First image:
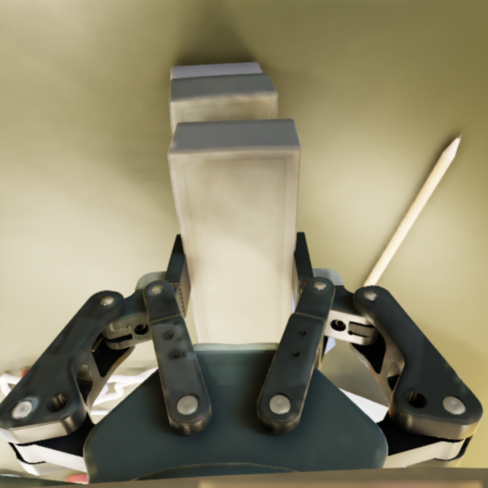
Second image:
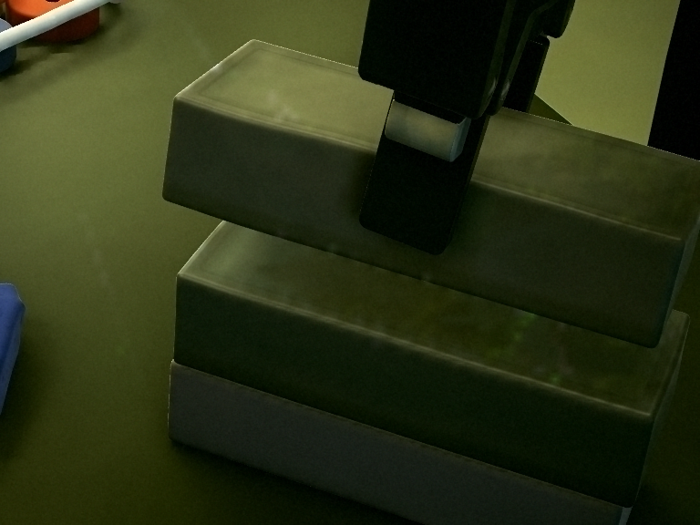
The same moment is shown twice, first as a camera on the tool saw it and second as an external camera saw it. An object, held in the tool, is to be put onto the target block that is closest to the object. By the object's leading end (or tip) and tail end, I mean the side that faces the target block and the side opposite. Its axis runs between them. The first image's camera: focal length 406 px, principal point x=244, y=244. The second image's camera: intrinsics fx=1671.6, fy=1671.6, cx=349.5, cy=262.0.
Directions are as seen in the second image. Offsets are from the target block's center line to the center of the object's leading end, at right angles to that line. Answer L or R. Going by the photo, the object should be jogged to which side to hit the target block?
R
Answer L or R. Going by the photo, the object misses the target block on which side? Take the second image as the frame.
L
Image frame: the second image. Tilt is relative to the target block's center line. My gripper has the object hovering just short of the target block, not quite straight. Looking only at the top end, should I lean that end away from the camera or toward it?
Toward the camera.
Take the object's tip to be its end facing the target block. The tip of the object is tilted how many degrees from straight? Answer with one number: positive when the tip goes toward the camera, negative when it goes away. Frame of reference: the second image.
+6.0°
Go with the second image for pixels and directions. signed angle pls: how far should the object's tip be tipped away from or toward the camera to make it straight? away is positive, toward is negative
+6.0°
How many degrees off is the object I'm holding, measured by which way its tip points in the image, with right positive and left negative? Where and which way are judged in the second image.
-2.4°
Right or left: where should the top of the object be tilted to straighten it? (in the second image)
left
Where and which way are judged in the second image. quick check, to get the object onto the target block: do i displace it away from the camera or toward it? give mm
away from the camera, 2.8 mm
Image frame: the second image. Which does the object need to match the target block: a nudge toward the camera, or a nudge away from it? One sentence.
It needs a nudge away from the camera.
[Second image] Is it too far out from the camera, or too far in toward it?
Too far in toward the camera, 2.8 mm.
